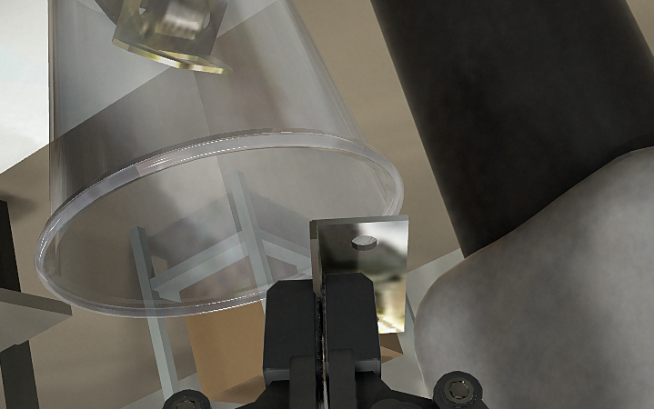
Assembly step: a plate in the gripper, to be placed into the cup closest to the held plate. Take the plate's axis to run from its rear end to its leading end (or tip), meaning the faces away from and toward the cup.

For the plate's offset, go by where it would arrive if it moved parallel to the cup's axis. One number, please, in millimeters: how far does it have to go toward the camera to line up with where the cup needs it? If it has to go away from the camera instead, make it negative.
-3.1 mm

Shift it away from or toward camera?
Away

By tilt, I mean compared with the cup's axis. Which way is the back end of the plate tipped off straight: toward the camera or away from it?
The back end is tipped toward the camera.

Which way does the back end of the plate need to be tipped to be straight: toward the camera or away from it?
The back end needs to be tipped away from the camera.

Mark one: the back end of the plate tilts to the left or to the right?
left

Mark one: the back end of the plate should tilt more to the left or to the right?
right

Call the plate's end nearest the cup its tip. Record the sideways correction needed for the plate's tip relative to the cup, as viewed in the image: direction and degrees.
Left, 13°

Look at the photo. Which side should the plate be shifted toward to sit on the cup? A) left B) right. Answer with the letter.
A

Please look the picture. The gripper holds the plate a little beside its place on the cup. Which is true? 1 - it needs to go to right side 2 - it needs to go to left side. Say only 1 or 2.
2
